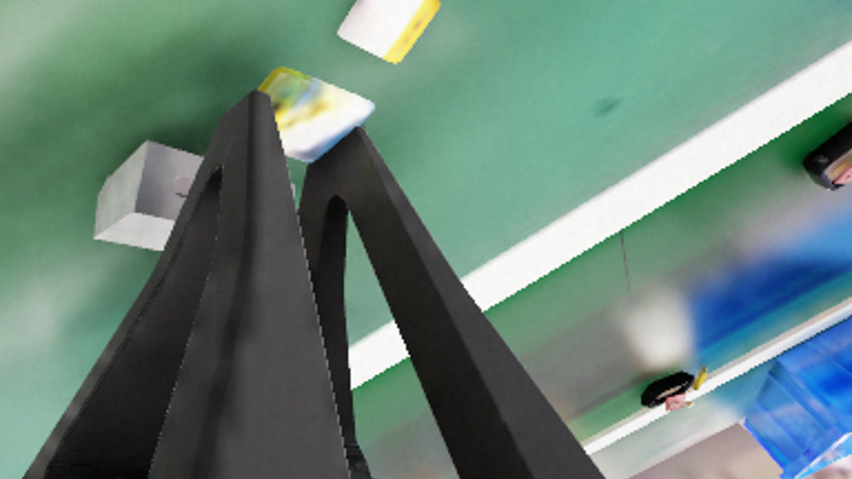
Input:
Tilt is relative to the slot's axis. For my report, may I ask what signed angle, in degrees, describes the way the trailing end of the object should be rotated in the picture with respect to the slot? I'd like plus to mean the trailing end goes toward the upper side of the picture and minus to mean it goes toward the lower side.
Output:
-11°
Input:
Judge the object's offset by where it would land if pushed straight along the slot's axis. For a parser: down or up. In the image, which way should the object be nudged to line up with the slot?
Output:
down
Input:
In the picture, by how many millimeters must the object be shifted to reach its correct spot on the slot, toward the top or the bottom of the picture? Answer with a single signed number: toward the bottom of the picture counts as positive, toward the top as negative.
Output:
+4 mm
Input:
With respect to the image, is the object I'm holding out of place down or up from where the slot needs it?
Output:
up
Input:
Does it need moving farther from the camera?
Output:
No.
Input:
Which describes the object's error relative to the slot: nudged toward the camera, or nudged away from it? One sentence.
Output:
It's nudged away from the camera.
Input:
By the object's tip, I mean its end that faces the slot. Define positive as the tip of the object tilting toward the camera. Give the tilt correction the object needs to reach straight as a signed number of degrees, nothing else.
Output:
-6
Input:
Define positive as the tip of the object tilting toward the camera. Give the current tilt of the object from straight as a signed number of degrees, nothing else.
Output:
6
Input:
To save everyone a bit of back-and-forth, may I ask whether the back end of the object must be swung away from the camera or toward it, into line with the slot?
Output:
Toward
